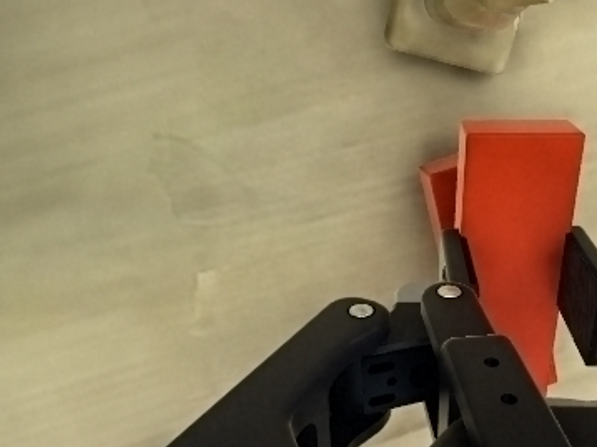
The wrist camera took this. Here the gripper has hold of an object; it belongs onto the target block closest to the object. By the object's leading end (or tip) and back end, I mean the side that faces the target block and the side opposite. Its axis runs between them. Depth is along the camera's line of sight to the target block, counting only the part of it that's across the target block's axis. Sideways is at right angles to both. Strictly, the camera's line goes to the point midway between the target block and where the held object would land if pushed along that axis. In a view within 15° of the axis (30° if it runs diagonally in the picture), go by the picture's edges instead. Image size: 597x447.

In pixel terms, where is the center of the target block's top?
(500, 289)

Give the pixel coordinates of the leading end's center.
(501, 264)

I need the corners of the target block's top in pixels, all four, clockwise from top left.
(428, 174), (522, 146), (560, 383), (482, 411)

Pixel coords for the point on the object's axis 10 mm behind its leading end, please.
(507, 281)

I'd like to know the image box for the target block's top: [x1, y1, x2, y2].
[428, 146, 560, 411]

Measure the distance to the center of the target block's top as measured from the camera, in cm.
19.9 cm

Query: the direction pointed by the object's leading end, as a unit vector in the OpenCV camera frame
[0.00, -0.44, 0.90]

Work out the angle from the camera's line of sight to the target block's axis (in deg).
33.3

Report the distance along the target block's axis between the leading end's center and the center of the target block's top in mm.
12.2 mm

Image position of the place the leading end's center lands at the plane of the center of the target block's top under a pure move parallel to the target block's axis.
(486, 250)

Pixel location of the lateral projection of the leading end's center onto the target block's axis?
(515, 304)

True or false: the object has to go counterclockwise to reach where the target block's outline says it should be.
True.

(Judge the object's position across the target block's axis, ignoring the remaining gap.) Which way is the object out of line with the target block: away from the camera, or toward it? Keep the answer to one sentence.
It is out of line toward the camera.

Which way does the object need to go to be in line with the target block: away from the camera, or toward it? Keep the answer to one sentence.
It needs to go away from the camera.

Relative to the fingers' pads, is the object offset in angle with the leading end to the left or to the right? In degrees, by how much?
1.4° left

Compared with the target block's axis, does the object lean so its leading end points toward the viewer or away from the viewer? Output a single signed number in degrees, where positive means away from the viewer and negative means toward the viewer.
3.7

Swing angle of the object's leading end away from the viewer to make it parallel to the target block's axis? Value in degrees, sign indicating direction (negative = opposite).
-3.7
